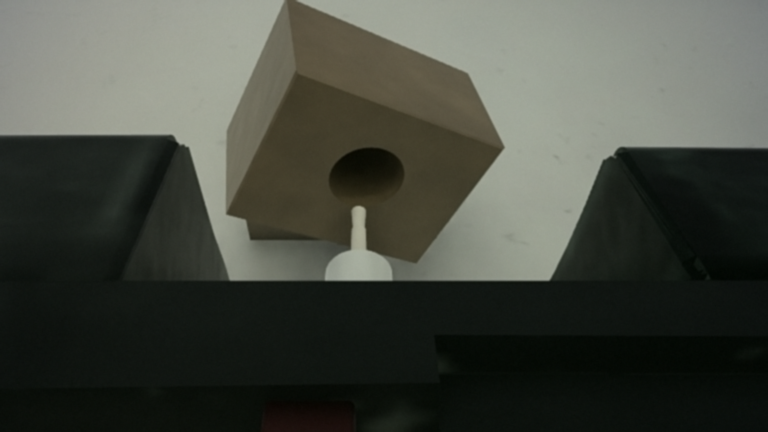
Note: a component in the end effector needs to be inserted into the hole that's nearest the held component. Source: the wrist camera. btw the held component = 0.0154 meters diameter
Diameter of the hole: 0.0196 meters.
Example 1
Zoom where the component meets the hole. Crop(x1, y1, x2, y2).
crop(210, 90, 460, 340)
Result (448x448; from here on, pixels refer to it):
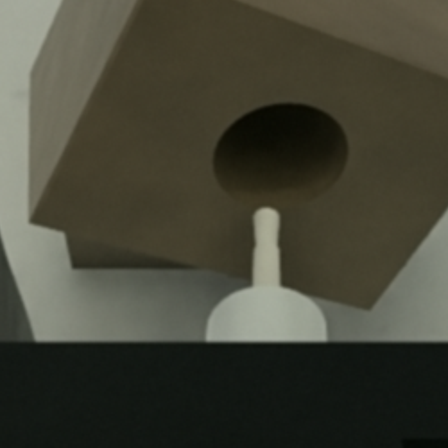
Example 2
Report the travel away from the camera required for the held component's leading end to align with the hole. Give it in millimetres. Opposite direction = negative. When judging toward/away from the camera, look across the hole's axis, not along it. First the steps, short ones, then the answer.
Leading end at (266, 213), hole at (281, 158)
Gap along the axis ≈ 2.2 mm
Pushed straight in, it lands at (264, 203)
Its miss has a component of 40.9 px away from the camera
Scale that way ≈ 5.16 px/mm
Offset = 40.9 / 5.16 = 7.9 mm
=> -7.9
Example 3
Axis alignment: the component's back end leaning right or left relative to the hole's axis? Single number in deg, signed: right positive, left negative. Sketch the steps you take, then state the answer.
Leading end at (266, 213)
20 mm back along its center line: (266, 305)
If it were straight, that would be at (286, 313)
The difference has a component of 18.0 px left
At about 7.49 px/mm, that's 18.0 / 7.49 = 2.4 mm
Its back end leans asin(2.4 / 20) = 7° that way, so its leading end points right
=> -7
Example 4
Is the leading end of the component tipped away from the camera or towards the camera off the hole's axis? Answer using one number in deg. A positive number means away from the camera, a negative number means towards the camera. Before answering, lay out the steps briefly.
If it were straight, the component would be seen about 43° from end-on
It's seen about 38° from end-on
Its back end leans 43 - 38 = 5° towards the camera, so its leading end points away from the camera
=> 5
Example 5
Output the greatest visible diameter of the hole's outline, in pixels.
137
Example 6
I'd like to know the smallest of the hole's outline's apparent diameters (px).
104
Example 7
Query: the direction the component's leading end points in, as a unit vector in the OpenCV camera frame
[-0.03, -0.62, 0.78]
